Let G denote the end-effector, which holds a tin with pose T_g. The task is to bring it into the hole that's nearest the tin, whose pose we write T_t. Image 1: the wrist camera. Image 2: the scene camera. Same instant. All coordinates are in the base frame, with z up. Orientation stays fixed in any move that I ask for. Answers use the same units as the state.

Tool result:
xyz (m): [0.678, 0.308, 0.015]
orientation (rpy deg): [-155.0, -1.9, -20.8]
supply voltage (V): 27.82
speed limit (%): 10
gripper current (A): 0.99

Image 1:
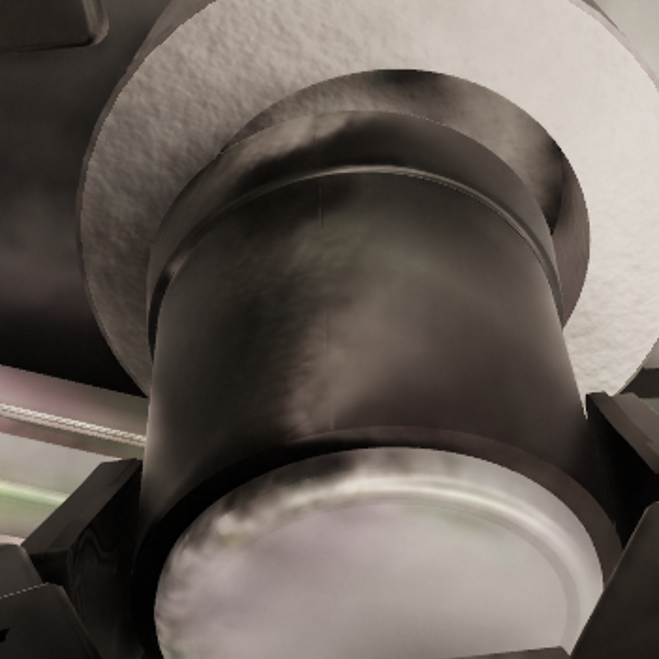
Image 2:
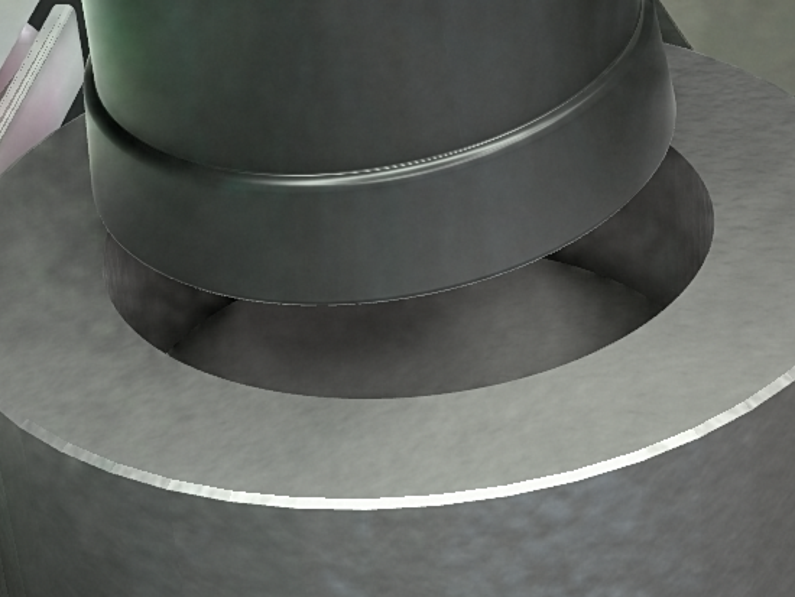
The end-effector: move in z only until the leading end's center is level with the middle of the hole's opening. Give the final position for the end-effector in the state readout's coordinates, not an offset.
[0.678, 0.308, 0.006]

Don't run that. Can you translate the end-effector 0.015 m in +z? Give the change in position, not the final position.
[0.000, 0.000, 0.015]

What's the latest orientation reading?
[-155.0, -1.9, -20.8]
